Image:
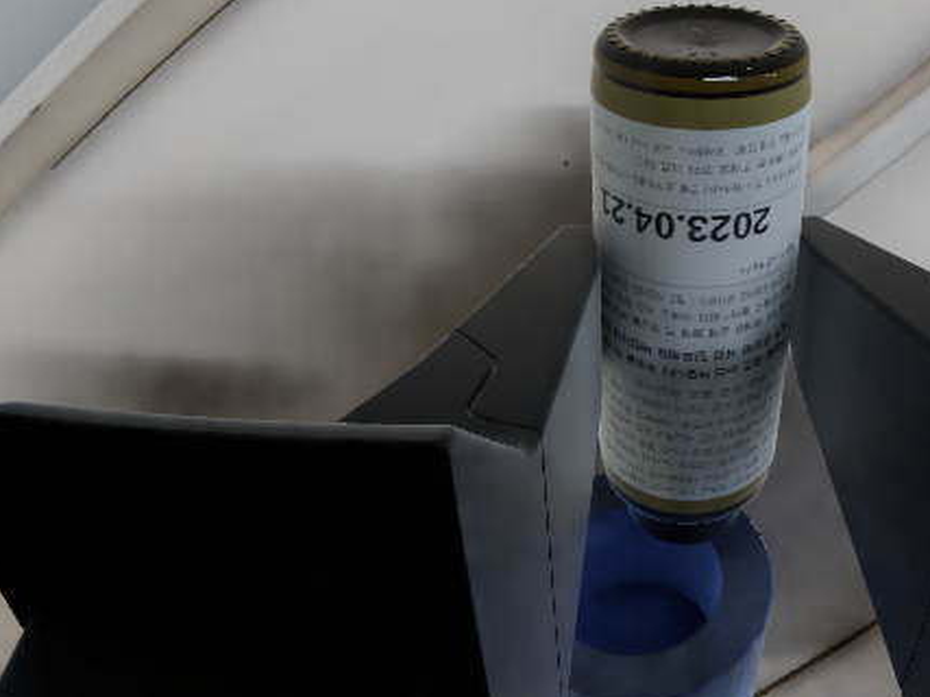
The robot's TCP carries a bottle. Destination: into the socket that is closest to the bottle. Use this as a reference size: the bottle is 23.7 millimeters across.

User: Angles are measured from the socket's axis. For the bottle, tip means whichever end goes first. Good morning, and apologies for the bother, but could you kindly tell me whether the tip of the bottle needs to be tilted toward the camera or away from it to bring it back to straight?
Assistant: Away
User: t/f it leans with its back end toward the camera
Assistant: false
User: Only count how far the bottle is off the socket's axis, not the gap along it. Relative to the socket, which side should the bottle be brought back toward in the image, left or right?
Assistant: Left
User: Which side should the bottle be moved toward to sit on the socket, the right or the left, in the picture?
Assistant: left
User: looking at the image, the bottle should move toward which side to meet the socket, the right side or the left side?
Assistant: the left side
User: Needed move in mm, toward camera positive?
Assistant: 10.5 mm
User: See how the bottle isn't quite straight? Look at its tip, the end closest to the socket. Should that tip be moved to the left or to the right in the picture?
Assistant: Right
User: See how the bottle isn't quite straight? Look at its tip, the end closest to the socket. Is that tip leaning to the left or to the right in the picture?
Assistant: Left
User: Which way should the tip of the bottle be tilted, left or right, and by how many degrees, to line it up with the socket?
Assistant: Right, 2 degrees
